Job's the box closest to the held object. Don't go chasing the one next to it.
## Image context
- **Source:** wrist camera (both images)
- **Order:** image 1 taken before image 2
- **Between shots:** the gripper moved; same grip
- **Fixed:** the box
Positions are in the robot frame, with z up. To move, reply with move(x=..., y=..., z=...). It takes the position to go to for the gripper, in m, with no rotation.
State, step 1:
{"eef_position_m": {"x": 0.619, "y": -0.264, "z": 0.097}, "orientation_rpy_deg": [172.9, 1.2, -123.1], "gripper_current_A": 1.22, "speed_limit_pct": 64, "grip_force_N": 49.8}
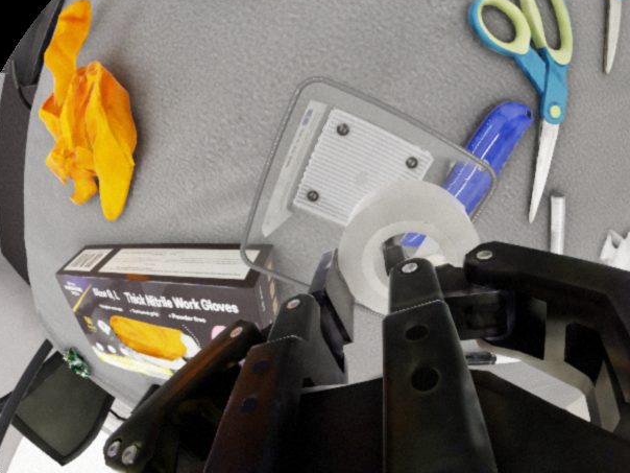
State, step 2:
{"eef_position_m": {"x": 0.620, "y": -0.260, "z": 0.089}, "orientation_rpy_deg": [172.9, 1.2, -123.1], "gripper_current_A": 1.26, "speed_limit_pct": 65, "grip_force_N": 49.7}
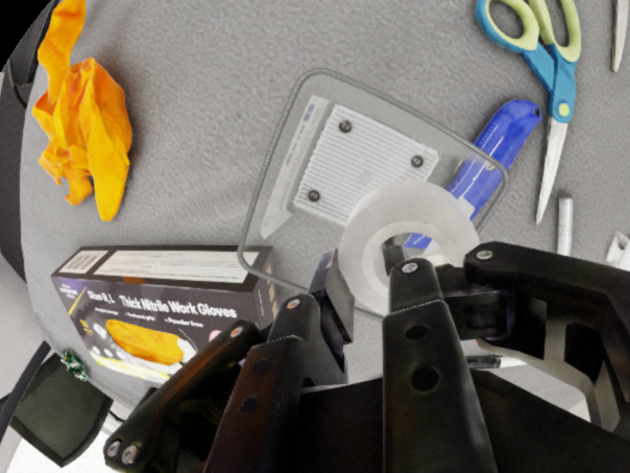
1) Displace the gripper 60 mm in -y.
move(x=0.620, y=-0.320, z=0.089)
